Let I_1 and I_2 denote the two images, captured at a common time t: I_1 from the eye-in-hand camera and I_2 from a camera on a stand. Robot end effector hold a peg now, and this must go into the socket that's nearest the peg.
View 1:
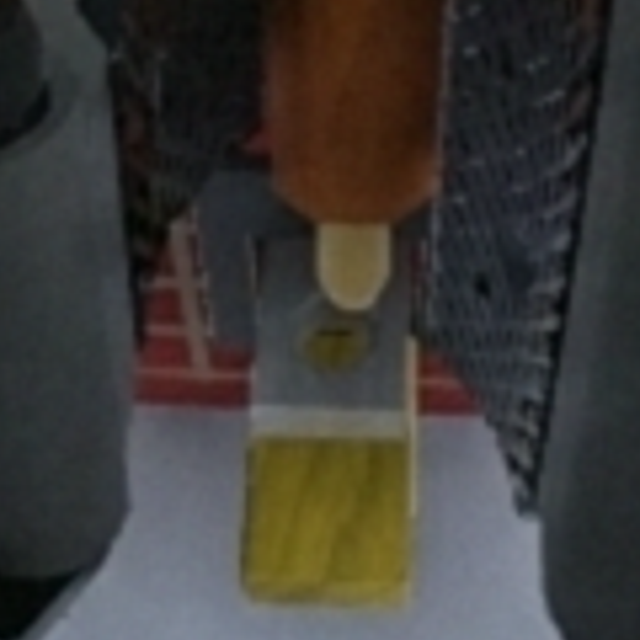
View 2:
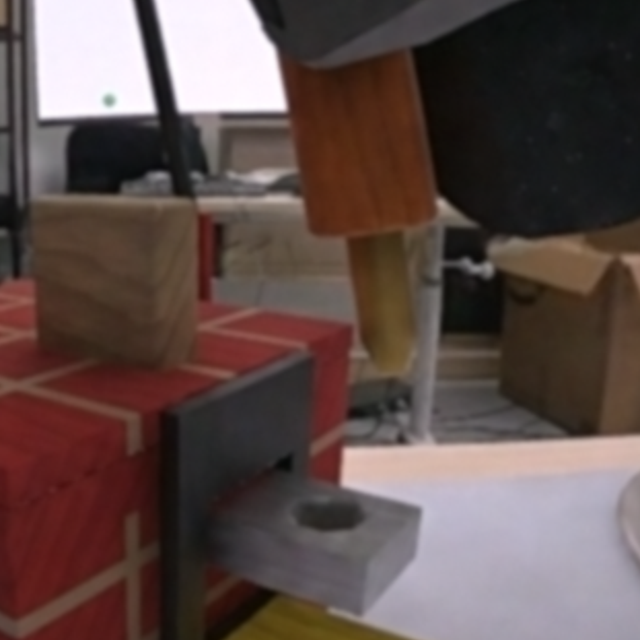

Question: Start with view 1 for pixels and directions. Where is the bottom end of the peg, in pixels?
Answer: (352, 298)

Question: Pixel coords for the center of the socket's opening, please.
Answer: (332, 332)

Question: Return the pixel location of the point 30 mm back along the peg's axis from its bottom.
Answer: (357, 34)

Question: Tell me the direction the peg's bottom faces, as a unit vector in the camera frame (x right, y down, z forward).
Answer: [-0.01, 0.78, 0.62]

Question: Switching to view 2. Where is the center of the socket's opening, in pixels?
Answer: (326, 513)

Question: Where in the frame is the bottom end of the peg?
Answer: (393, 372)

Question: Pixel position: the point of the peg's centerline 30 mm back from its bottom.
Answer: (350, 89)

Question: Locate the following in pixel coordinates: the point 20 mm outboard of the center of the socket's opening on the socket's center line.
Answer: (338, 343)

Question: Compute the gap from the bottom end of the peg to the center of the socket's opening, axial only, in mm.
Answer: 17.3 mm

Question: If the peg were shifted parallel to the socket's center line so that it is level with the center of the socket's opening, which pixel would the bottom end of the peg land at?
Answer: (379, 519)

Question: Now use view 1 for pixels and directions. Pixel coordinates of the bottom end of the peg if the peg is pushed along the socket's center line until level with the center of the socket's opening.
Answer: (350, 382)

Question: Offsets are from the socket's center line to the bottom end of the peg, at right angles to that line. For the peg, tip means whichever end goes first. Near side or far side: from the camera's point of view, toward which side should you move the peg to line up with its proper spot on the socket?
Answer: Far side

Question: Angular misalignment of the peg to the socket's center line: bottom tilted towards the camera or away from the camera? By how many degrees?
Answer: Towards, 11°

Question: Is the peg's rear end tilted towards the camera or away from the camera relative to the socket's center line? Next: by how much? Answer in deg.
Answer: Away, 11°
